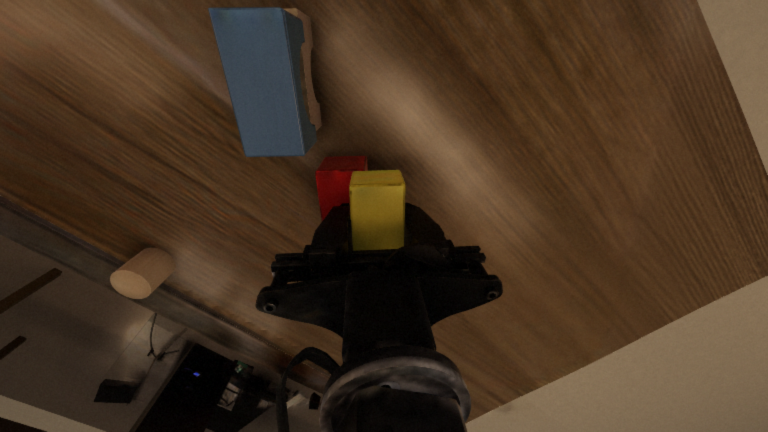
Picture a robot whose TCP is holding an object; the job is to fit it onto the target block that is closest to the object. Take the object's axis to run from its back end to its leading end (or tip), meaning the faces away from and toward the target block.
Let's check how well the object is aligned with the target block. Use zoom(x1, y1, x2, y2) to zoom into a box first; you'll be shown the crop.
zoom(270, 90, 470, 290)
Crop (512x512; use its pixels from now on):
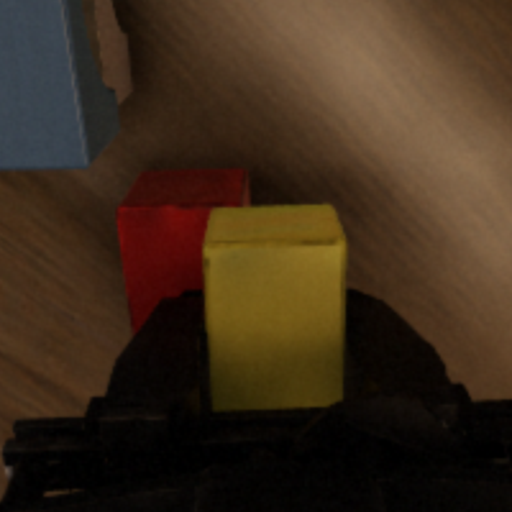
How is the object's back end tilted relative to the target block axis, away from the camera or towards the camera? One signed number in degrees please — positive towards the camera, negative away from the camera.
5.3
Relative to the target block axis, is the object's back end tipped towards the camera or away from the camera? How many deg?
towards, 5.3 degrees
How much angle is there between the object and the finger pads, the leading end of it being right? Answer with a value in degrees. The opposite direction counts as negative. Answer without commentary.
0.2
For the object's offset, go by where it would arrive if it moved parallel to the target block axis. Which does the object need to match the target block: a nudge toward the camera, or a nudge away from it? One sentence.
It needs a nudge away from the camera.
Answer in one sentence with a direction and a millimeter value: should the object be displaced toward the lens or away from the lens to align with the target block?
It should be displaced 5.2 mm away from the lens.
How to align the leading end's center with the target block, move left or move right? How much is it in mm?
left, 21.3 mm
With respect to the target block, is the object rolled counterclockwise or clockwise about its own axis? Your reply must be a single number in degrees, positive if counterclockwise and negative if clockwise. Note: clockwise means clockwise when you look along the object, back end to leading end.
-1.0
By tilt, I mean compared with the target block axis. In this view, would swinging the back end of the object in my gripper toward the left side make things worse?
No
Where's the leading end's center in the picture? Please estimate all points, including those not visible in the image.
(272, 323)
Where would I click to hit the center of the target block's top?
(188, 318)
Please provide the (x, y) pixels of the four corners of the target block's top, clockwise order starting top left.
(112, 204), (242, 202), (253, 415), (141, 417)
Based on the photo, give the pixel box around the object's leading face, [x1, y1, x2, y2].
[207, 203, 334, 429]
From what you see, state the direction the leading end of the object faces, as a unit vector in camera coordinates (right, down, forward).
[-0.07, -0.39, 0.92]
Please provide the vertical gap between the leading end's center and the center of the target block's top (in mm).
4.9 mm
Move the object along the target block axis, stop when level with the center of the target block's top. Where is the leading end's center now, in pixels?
(273, 314)
